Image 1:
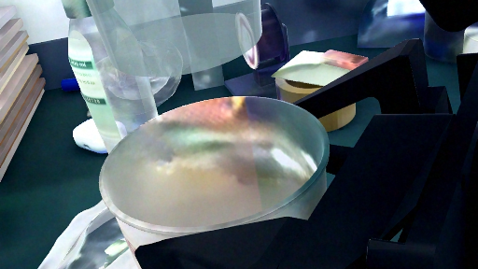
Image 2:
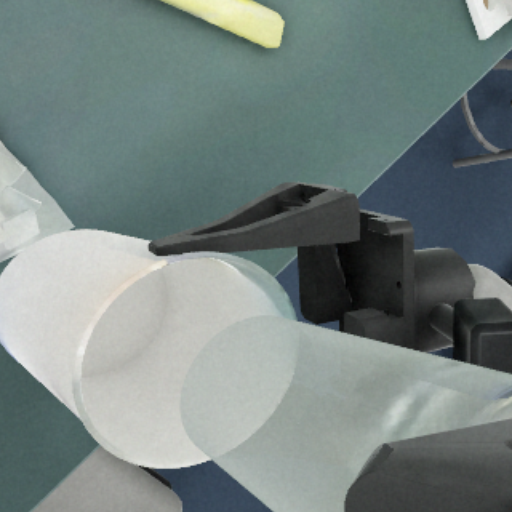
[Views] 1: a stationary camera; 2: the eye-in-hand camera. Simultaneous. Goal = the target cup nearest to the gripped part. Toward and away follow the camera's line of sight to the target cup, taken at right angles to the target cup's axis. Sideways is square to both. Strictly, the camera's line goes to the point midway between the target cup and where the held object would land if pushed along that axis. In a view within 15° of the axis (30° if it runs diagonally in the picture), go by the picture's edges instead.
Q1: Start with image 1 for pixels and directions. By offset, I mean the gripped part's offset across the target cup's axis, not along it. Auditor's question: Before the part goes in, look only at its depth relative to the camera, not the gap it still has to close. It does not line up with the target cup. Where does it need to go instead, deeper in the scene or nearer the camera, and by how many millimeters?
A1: Nearer the camera, 3.4 mm

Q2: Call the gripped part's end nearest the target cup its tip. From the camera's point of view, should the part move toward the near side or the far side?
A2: Toward the near side.

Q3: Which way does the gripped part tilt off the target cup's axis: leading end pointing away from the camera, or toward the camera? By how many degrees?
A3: Away, 2°

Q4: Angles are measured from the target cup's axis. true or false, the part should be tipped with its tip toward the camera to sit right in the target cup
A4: true

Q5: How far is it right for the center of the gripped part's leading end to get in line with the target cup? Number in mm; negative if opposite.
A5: 0.6

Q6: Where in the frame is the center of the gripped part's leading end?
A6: (186, 41)

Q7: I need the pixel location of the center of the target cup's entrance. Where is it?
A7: (213, 150)

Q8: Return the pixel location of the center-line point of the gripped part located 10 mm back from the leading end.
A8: (179, 12)

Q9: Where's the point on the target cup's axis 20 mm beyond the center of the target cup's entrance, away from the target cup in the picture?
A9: (202, 105)

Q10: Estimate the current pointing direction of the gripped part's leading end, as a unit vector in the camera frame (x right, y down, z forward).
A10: [0.15, 0.82, 0.55]

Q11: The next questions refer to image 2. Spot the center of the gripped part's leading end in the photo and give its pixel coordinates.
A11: (255, 386)

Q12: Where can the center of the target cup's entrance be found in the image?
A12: (202, 360)

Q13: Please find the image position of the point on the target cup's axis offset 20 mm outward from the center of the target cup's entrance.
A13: (228, 373)

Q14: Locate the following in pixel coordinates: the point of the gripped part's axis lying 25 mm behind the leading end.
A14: (297, 408)

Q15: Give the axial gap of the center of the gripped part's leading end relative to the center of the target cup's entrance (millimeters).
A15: 43.4 mm

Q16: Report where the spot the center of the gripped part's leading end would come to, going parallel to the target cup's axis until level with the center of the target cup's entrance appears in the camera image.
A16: (195, 356)

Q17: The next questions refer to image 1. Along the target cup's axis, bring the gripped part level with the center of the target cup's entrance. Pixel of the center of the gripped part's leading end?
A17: (210, 146)
